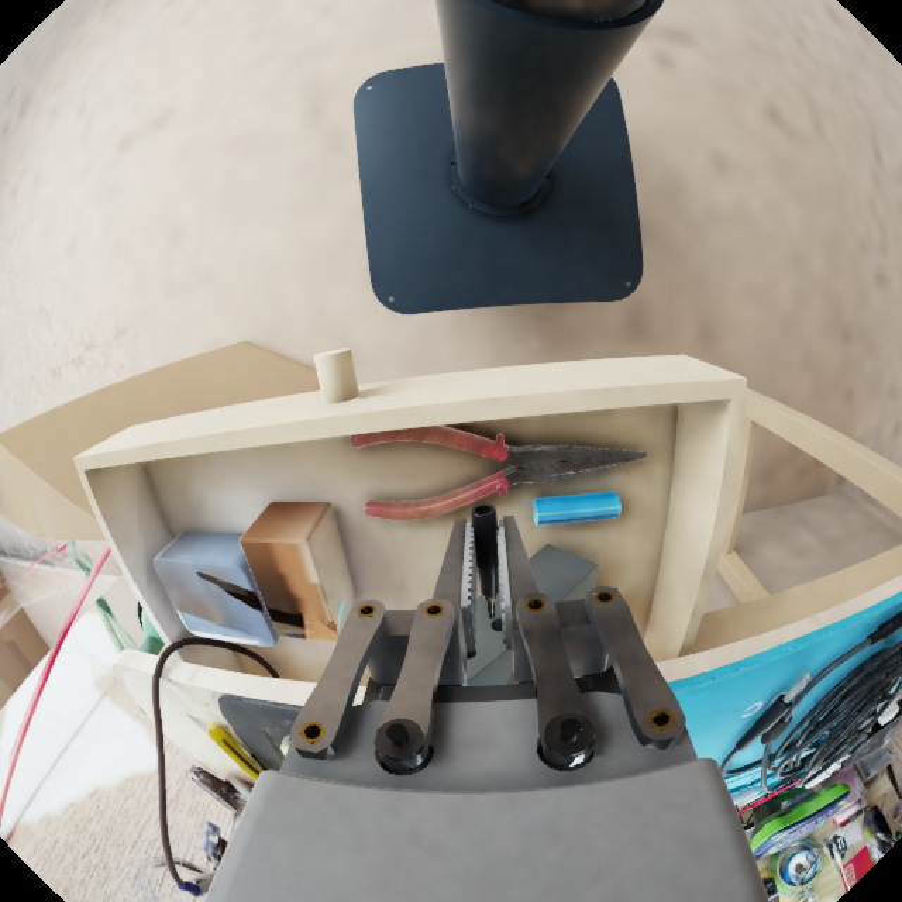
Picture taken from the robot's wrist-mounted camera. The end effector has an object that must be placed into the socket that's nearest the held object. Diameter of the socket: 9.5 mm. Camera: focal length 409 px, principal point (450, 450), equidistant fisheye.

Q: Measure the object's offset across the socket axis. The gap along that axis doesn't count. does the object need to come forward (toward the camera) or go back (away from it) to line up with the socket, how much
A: forward, 3 mm

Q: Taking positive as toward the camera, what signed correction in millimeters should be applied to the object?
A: +3 mm

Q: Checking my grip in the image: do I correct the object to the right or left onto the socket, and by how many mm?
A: Right, 4 mm
